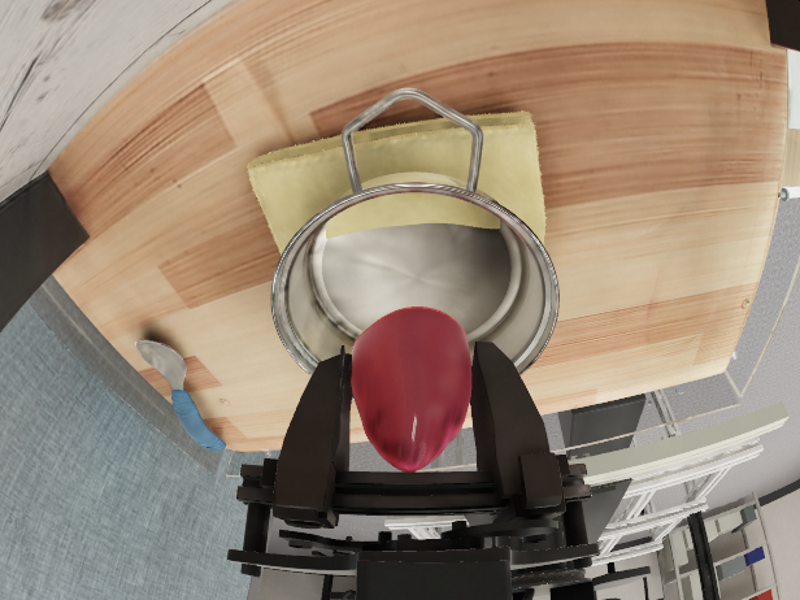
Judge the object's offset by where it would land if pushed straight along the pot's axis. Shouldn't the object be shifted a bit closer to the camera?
Yes
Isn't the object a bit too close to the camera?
No
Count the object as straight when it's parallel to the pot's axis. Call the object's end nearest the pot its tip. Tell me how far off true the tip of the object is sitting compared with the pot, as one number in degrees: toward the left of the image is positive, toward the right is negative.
3°
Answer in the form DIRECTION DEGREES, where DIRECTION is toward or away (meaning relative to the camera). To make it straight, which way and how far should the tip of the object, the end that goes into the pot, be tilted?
away 7
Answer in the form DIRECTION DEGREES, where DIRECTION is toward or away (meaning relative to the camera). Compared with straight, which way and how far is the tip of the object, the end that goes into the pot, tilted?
toward 7
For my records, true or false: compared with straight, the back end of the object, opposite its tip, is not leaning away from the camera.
False
